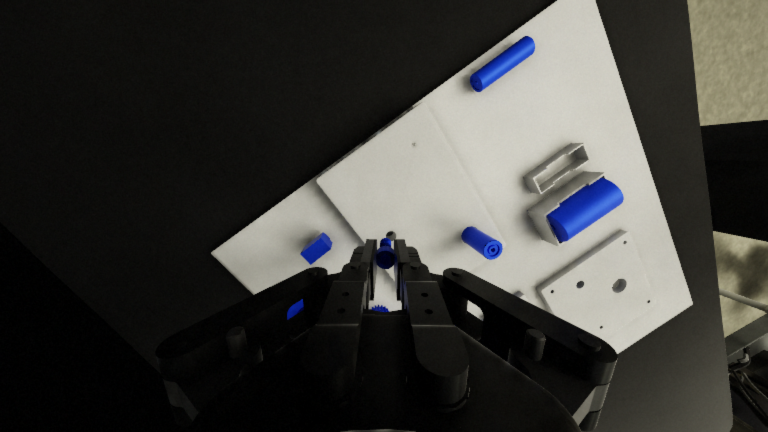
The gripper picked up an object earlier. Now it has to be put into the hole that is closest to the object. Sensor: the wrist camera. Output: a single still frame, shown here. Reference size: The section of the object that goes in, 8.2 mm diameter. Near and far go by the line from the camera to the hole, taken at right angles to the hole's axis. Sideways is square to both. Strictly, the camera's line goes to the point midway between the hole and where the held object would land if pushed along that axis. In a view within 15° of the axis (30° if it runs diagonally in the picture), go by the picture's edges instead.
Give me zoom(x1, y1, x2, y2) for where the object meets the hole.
zoom(340, 180, 440, 280)
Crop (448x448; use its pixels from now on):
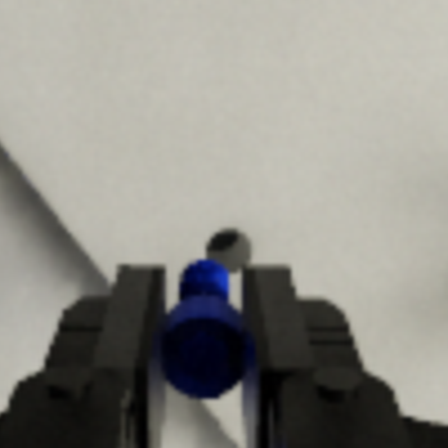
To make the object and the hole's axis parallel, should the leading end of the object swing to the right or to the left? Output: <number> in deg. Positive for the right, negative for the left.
-8
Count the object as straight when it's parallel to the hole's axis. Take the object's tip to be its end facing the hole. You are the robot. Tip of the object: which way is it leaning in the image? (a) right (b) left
a
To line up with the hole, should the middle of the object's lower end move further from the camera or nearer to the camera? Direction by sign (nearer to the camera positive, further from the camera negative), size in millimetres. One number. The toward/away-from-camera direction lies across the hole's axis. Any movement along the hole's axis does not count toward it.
-8.0
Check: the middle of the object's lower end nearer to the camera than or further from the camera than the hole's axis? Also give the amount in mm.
8.0 mm nearer
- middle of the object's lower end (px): [204, 282]
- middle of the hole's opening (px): [229, 251]
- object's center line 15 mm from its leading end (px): [203, 319]
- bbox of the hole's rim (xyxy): [206, 229, 252, 273]
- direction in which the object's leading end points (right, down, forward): [0.01, -0.27, 0.96]
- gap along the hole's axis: 29.4 mm
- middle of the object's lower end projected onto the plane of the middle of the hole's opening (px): [184, 229]
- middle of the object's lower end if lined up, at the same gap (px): [256, 307]
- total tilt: 8°
